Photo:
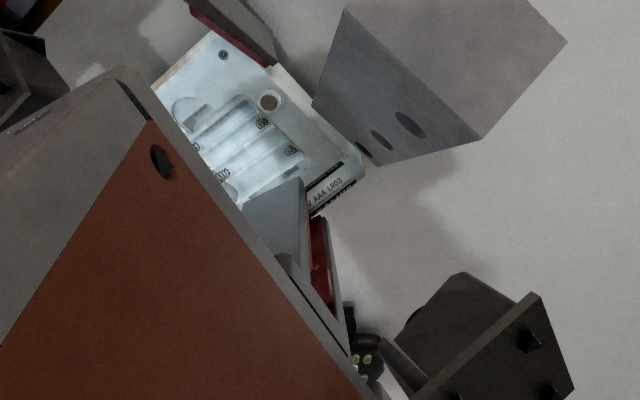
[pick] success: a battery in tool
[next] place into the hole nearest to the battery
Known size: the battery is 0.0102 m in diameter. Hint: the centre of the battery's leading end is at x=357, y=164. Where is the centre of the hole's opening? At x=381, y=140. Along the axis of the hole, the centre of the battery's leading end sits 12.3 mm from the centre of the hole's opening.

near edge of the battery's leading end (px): x=360, y=161

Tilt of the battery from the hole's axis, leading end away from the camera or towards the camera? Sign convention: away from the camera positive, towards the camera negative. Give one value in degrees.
9
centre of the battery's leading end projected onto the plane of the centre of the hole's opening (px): x=380, y=138
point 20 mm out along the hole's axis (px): x=344, y=181
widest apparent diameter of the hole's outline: 30 px
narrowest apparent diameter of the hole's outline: 7 px
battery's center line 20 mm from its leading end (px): x=314, y=197
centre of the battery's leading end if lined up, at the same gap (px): x=359, y=165
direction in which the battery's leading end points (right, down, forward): [0.78, -0.60, 0.19]

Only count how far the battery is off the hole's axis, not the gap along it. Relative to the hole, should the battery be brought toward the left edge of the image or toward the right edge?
It should be brought toward the right edge.

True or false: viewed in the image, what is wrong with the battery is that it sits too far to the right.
False
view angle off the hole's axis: 78°

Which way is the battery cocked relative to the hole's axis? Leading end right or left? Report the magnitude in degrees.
right, 10°

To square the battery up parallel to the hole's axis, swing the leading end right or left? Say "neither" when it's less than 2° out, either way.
left
